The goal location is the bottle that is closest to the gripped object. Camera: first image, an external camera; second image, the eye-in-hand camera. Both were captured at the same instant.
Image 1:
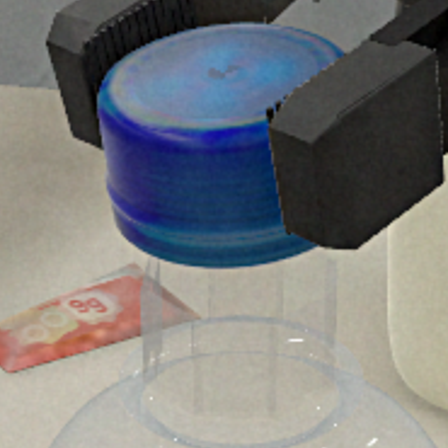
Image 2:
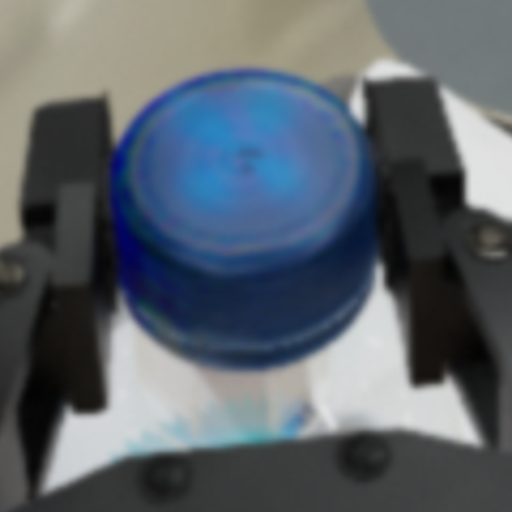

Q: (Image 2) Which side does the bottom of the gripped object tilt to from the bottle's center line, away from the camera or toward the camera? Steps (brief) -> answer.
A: If it were straight, the gripped object would be seen about 32° from end-on
It's seen about 39° from end-on
Its rear end leans 39 - 32 = 7° away from the camera, so its bottom points toward the camera
Answer: Toward
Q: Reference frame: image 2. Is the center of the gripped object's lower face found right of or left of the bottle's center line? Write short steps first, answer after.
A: Bottom at (247, 258), bottle at (232, 288)
Gap along the axis ≈ 9.3 mm
Pushed straight on, it lands at (249, 300)
Its miss has a component of 16.2 px right
Scale that way ≈ 8.01 px/mm
Offset = 16.2 / 8.01 = 2.0 mm
Answer: Right
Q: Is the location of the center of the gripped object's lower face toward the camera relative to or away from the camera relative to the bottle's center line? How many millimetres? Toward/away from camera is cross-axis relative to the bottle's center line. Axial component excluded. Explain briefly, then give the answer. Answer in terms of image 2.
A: Image 2: bottom at (247, 258), bottle at (232, 288)
Image 1: bottom at (238, 200), bottle at (239, 276)
Let g be the gap along the axis, d the offset away from image 2's camera, and s the offset to the right in image 2
s ≈ 2.0 mm
In image 2 it looks 3.2 mm out along the axis: 0.51 g + 0.86 d - 0.01 s = 3.2
In image 1 it looks 9.5 mm out along the axis: 0.88 g - 0.33 d + 0.35 s = 9.5
Solving: g = 9.3 mm, d = -1.8 mm
Answer: Toward, 1.8 mm
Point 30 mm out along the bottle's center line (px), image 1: (238, 47)
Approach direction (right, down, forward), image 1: [0.01, 0.83, 0.55]
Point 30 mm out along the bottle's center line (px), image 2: (225, 142)
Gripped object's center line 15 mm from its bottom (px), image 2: (243, 171)
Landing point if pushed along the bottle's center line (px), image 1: (239, 266)
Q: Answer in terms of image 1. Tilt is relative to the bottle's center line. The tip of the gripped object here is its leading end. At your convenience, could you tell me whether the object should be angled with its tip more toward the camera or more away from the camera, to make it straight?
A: Toward
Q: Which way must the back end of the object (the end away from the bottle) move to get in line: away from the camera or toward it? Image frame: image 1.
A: Away from the camera
